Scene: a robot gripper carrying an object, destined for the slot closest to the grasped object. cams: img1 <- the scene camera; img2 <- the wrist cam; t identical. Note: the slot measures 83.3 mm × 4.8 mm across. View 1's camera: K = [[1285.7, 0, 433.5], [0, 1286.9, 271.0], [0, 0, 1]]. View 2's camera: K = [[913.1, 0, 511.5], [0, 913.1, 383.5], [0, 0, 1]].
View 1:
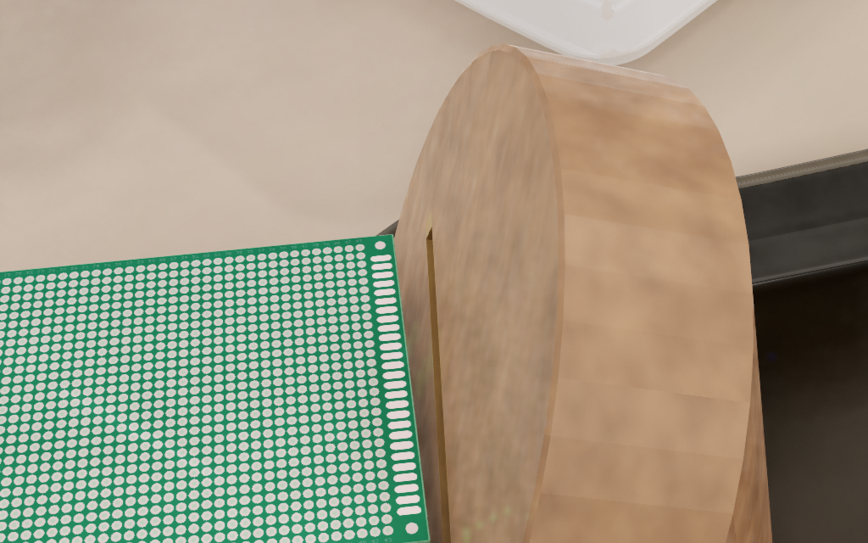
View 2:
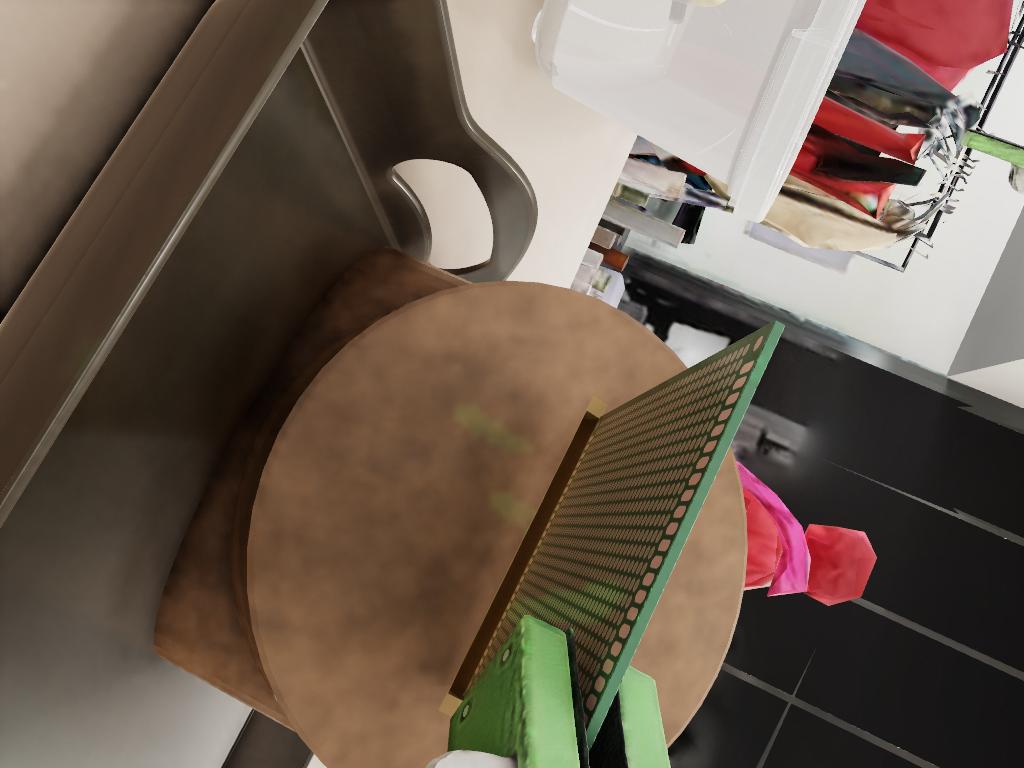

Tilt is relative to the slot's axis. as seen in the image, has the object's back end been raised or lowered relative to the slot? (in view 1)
it's been lowered.
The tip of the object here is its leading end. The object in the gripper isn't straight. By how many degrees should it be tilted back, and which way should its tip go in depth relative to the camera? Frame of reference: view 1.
12.1°, tip away from the camera
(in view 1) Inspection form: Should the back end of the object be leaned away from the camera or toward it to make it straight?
The back end should be leaned 12.1° toward the camera.
